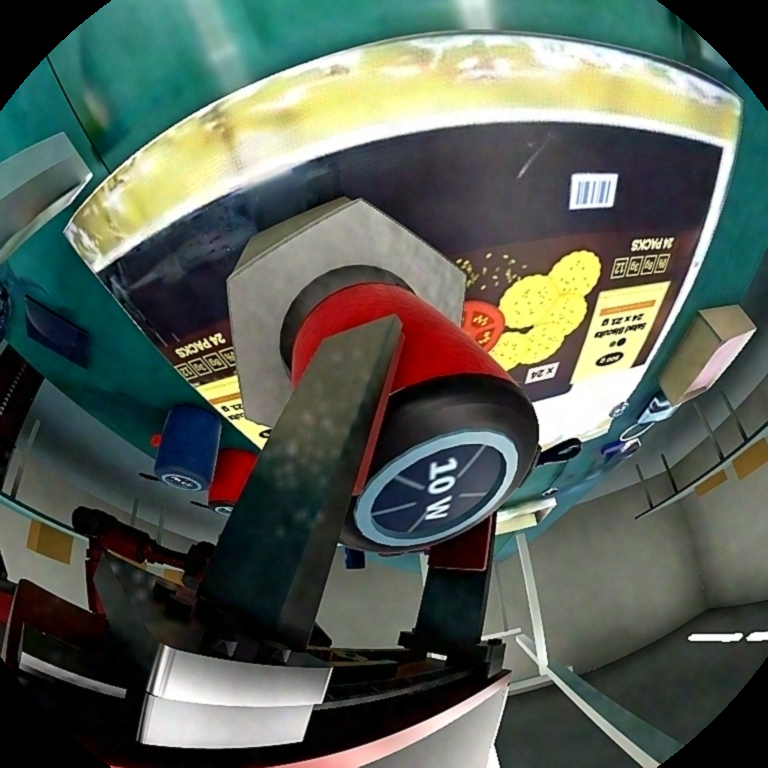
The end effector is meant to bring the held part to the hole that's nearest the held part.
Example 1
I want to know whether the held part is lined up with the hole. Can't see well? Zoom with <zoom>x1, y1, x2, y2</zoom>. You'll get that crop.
<zoom>200, 190, 530, 520</zoom>
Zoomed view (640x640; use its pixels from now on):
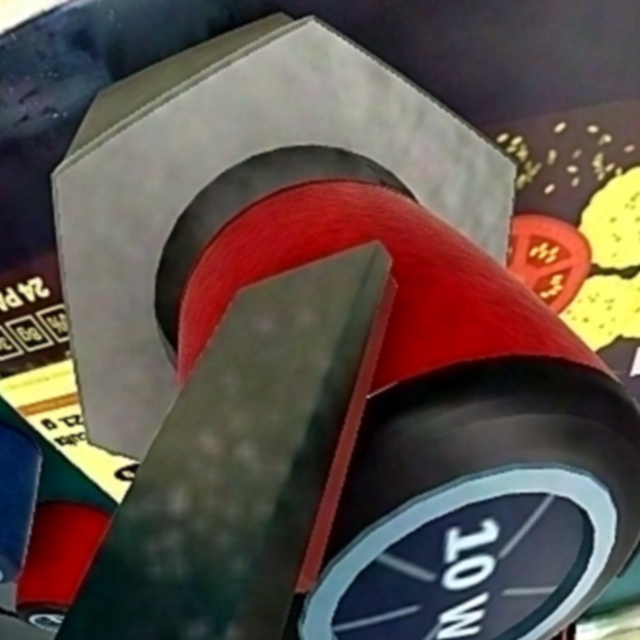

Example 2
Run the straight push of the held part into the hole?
Not yet. Tilt the held part's back end 4.5 degrees right and 6.8 degrees up in the image, pivoting on its leading end. Move the held part 2.8 mm left and 4.3 mm up in the image. Then slide it straight in.

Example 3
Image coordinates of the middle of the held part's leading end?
(326, 318)

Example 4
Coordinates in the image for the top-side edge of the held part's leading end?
(328, 176)

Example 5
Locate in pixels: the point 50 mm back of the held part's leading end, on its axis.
(387, 438)

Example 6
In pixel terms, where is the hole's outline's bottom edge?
(311, 426)

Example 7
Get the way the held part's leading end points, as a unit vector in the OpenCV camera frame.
[-0.27, -0.53, 0.80]

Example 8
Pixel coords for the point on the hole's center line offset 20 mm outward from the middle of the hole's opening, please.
(331, 321)

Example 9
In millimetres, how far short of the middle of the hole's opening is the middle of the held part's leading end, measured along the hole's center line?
7.2 mm

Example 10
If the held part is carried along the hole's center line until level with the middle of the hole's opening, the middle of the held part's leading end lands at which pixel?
(317, 309)

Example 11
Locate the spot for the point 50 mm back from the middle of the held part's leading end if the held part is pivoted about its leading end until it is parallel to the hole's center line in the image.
(409, 409)
